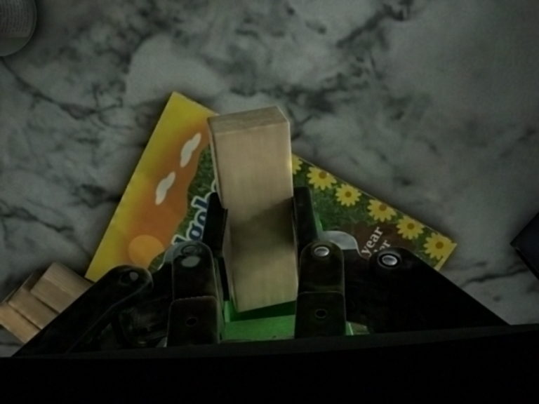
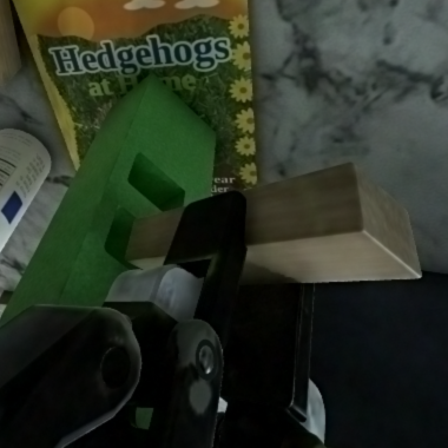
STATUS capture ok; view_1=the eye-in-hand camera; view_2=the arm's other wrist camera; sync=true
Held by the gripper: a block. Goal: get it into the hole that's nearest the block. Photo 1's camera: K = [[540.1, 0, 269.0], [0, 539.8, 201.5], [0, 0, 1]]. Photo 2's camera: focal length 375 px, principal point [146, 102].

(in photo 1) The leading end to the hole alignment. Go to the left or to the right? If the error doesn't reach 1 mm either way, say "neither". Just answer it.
left
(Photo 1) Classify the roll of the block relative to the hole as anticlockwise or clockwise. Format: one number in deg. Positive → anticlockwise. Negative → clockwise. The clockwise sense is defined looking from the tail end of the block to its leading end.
11
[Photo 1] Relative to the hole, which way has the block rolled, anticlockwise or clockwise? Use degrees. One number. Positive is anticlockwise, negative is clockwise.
11
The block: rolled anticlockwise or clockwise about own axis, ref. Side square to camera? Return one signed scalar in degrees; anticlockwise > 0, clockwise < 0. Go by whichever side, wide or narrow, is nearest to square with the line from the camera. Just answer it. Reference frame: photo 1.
7
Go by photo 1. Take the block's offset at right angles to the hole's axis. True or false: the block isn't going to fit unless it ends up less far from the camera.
False
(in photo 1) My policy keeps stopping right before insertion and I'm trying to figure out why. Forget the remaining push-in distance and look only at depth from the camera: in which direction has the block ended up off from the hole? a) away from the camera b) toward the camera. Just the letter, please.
b
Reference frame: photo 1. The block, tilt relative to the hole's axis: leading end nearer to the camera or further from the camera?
further
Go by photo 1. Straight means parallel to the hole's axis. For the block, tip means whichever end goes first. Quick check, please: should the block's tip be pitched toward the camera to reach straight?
Yes
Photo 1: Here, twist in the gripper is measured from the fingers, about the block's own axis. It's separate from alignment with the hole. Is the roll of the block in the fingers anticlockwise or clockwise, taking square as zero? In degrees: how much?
anticlockwise, 12 deg
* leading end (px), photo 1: [264, 295]
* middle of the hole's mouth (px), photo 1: [262, 305]
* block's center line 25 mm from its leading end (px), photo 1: [257, 245]
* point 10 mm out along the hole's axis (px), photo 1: [259, 283]
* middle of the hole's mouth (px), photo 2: [142, 250]
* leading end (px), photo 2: [155, 253]
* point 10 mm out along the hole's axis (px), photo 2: [161, 240]
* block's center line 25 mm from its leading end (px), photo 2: [208, 244]
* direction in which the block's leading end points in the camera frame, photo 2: [-0.63, 0.38, 0.68]
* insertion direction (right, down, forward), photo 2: [-0.67, 0.54, 0.51]
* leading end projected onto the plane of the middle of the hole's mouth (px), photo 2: [144, 259]
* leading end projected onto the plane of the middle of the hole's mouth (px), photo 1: [266, 308]
